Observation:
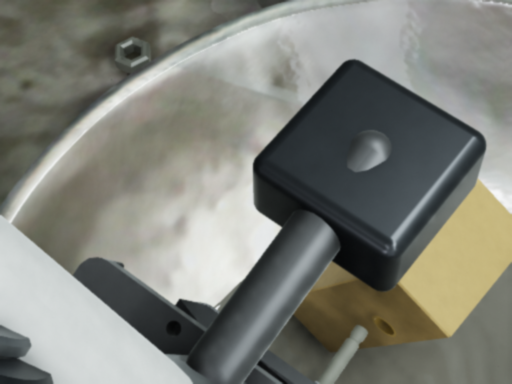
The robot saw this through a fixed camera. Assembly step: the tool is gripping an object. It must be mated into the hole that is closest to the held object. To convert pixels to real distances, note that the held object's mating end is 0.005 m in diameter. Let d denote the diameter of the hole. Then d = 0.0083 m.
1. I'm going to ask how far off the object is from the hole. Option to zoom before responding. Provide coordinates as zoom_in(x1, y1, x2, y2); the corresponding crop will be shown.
zoom_in(260, 234, 410, 384)
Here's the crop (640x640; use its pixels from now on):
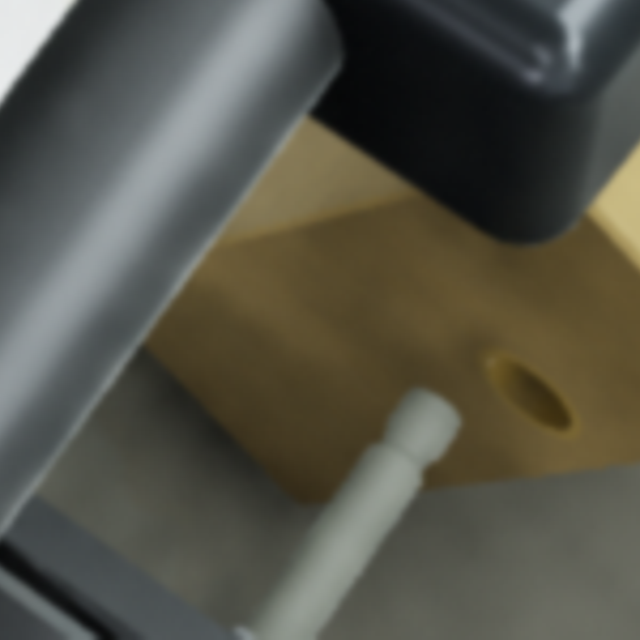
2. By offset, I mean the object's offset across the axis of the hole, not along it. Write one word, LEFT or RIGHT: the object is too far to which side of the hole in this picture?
LEFT
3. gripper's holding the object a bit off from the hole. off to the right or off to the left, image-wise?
to the left
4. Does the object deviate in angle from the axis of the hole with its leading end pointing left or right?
left
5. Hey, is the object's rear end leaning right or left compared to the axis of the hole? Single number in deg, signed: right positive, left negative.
5.1
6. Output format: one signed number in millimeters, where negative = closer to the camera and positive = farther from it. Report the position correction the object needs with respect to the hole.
3
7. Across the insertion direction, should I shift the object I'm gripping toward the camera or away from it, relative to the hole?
I should shift it away from the camera.
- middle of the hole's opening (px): (529, 393)
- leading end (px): (435, 406)
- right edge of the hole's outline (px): (569, 427)
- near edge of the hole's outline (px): (541, 379)
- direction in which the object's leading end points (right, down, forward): [0.57, -0.73, 0.38]
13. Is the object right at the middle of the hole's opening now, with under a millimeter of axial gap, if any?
no
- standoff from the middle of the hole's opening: 7 mm
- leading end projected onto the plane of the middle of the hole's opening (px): (490, 342)
